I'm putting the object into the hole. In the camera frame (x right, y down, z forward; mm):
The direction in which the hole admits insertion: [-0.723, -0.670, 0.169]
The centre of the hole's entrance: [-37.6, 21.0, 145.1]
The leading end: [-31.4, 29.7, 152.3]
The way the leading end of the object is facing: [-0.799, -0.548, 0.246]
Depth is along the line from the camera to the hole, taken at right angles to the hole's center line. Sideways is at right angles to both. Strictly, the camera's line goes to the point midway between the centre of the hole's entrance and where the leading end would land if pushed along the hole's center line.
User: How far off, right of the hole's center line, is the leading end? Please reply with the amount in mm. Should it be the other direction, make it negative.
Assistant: 0

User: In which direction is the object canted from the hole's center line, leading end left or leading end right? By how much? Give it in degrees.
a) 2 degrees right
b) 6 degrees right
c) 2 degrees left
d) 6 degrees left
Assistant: d

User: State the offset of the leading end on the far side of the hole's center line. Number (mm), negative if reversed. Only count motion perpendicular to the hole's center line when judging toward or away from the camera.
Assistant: 9

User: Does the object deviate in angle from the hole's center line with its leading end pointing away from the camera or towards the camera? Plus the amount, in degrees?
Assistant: away, 7 degrees
